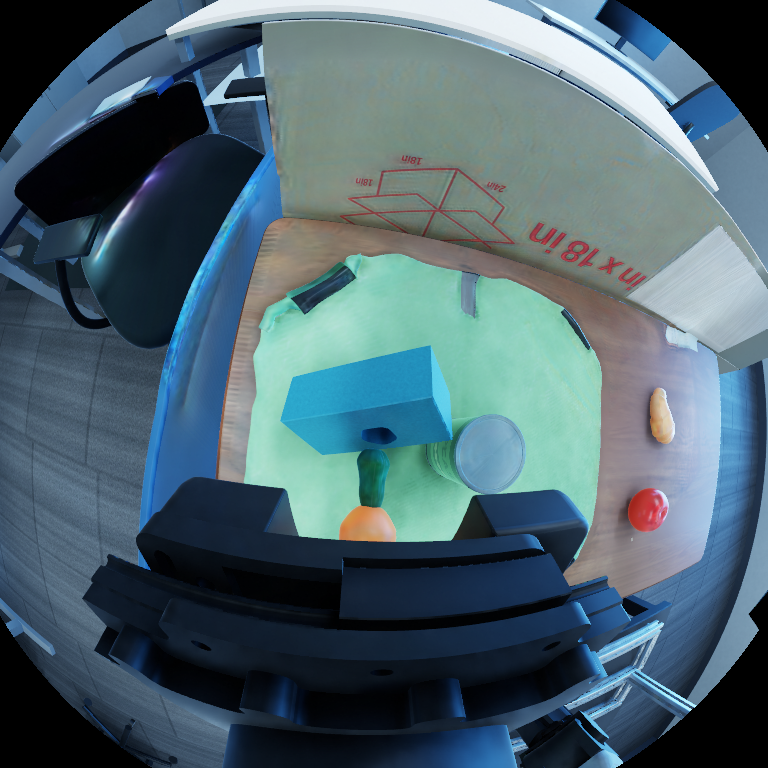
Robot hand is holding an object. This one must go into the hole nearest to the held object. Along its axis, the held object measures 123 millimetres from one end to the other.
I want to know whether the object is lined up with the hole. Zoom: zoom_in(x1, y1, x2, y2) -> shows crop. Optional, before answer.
zoom_in(290, 370, 480, 560)
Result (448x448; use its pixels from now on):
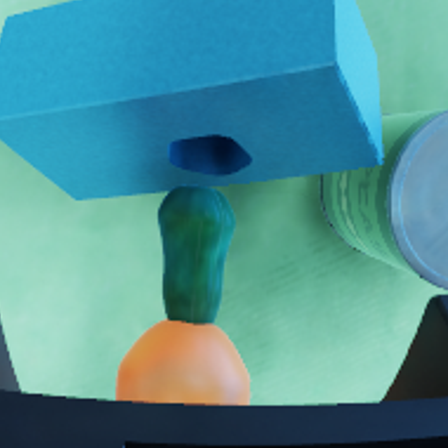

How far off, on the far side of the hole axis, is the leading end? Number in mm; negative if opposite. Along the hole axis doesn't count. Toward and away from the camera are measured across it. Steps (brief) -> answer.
Leading end at (197, 187), hole at (209, 156)
Gap along the axis ≈ 4.7 mm
Pushed straight in, it lands at (199, 168)
Its miss has a component of 13.0 px to the far side
Scale that way ≈ 2.03 px/mm
Offset = 13.0 / 2.03 = 6.4 mm
So: 6.4

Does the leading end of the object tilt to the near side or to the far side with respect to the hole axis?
Near side
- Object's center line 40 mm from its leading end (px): (185, 365)
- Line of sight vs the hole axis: 63 degrees
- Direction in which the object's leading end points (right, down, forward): [0.06, -0.95, 0.32]
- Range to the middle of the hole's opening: 16.0 cm
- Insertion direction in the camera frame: [0.06, -0.80, 0.60]
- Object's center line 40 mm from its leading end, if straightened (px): (182, 363)
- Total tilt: 18 degrees
